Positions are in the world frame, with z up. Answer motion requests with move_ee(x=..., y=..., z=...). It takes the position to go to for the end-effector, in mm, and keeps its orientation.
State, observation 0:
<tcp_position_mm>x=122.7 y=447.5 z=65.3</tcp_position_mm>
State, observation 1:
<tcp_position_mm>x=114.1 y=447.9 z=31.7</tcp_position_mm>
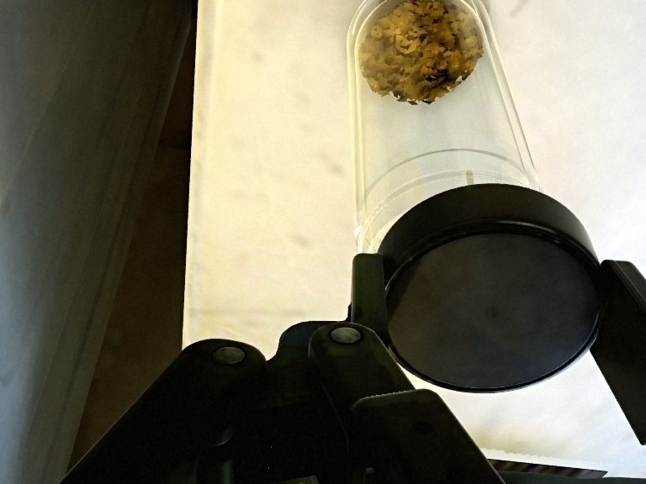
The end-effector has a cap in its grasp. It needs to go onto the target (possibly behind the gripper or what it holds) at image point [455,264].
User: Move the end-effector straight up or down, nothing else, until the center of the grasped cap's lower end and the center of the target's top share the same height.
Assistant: move_ee(x=114.1, y=447.9, z=27.0)
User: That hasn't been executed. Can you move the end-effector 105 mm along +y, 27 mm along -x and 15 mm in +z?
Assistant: move_ee(x=87.1, y=552.9, z=46.7)
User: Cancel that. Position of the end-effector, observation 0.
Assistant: x=122.7 y=447.5 z=65.3
